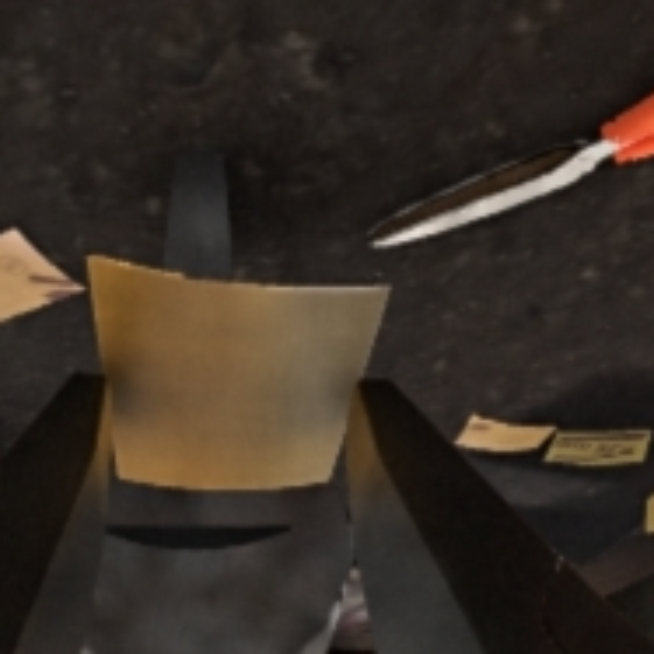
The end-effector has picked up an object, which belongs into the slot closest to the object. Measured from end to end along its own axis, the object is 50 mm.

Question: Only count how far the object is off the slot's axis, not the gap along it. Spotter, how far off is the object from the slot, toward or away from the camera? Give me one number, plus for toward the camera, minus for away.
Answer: +4 mm
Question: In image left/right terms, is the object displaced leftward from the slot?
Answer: No
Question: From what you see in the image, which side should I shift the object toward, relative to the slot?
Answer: The left
